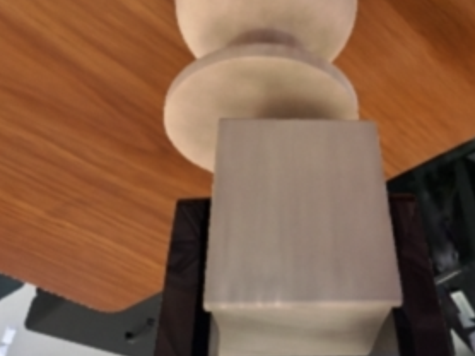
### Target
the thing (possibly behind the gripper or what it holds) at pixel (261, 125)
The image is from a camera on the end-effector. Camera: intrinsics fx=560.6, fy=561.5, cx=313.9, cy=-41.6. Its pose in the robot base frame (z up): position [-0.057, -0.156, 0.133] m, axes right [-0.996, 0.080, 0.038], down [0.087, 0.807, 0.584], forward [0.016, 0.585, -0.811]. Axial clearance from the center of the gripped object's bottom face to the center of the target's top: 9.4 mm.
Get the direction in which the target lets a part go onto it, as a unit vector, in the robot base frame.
[0.00, 0.00, -1.00]
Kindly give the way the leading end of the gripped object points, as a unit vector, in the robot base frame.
[-0.01, -0.12, -0.99]
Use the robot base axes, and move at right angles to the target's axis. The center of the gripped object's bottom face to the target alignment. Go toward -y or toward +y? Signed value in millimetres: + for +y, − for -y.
1.8
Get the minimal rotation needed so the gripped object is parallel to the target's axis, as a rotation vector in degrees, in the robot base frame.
[7, 0, 0]
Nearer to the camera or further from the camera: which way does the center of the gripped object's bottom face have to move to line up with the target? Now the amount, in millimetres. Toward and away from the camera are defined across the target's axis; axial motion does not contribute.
2.6 mm further
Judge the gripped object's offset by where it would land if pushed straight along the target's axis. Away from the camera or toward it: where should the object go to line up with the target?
Away from it
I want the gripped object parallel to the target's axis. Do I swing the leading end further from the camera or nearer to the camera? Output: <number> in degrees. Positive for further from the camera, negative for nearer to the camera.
7
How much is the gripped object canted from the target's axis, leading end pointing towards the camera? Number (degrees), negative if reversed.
7
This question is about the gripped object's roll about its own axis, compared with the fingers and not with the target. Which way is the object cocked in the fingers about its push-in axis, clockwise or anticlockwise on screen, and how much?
clockwise, 3°
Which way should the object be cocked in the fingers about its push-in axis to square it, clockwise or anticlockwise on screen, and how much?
anticlockwise, 3°
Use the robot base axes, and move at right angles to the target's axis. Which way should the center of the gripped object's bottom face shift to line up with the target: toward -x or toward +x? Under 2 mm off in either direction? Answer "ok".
+x
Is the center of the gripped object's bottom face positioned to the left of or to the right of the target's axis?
right
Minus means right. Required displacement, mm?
6.1 mm
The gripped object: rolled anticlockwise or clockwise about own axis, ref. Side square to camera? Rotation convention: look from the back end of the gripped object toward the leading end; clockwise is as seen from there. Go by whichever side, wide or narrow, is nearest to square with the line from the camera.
clockwise
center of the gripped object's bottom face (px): [291, 157]
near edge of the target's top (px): [261, 56]
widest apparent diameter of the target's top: 196 px
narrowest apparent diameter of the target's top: 124 px
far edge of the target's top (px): [262, 182]
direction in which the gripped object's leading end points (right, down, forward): [-0.04, -0.68, 0.73]
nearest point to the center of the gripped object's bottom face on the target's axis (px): [260, 165]
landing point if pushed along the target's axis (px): [291, 117]
